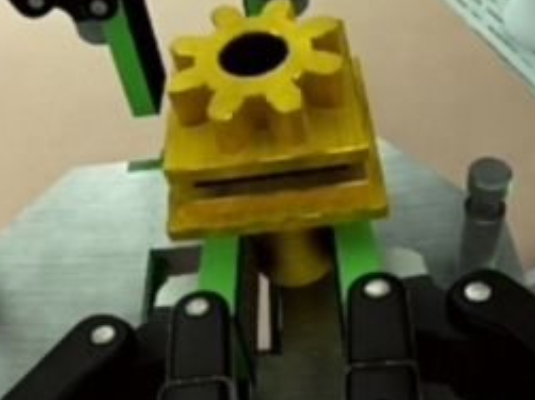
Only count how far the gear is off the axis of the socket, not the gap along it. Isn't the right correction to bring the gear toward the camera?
Yes

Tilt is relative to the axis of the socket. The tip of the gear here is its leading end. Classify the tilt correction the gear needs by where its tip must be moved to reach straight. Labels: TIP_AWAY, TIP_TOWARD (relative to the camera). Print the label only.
TIP_TOWARD

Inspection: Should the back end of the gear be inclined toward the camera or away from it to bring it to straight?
The back end should be inclined 5° away from the camera.

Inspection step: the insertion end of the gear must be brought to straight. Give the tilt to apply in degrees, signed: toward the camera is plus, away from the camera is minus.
5°

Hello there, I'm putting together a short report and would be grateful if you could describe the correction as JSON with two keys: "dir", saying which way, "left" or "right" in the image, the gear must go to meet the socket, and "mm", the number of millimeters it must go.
{"dir": "left", "mm": 24.8}
